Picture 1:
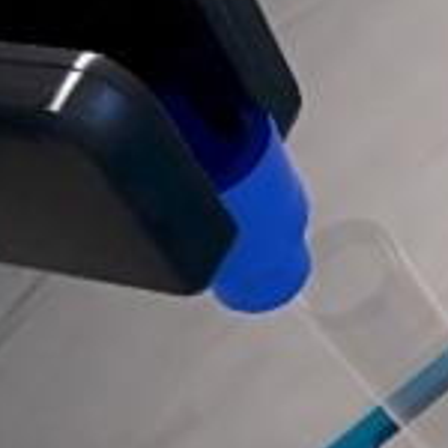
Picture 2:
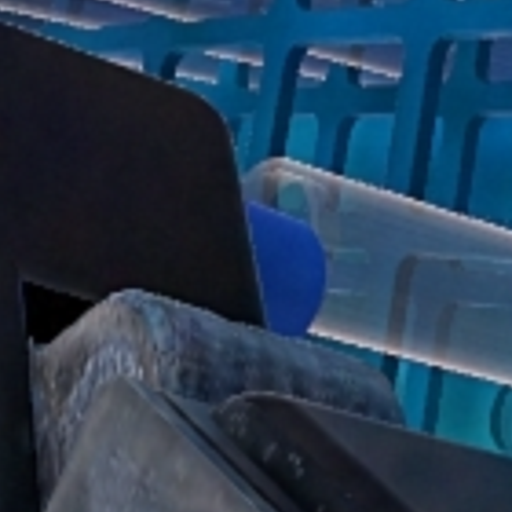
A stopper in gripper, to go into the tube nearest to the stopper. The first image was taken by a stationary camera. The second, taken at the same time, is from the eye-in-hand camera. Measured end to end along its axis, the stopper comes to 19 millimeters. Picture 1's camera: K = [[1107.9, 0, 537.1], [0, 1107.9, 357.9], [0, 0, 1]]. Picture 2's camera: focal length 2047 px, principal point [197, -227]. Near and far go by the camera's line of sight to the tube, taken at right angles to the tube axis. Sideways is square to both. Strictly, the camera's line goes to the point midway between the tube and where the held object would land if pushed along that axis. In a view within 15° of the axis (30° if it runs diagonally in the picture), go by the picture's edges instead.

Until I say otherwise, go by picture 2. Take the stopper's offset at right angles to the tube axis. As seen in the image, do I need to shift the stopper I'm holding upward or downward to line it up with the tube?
upward
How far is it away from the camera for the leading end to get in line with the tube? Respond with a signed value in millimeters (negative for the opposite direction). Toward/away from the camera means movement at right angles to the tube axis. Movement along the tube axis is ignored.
+6
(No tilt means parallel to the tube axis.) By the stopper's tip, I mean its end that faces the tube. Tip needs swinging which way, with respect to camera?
Away from the camera.
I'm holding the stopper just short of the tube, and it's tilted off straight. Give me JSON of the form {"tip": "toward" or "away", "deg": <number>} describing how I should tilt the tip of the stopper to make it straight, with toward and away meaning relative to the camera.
{"tip": "away", "deg": 10}
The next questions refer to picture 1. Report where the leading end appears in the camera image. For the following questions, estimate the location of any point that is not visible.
[263, 275]
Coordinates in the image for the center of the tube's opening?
[340, 270]
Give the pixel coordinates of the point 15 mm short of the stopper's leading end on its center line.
[208, 172]
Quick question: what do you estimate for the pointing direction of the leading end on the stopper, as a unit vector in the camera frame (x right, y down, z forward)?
[0.09, 0.51, 0.85]
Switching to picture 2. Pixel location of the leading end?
[290, 293]
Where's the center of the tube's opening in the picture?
[265, 236]
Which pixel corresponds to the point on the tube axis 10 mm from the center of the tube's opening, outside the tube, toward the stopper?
[160, 206]
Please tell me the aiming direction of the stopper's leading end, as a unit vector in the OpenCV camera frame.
[0.84, 0.40, 0.37]
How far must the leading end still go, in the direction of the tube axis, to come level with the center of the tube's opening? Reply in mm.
2 mm
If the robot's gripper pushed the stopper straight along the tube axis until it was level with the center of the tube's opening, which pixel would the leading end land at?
[308, 298]
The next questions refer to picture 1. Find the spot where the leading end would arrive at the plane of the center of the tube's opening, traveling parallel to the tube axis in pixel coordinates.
[271, 284]
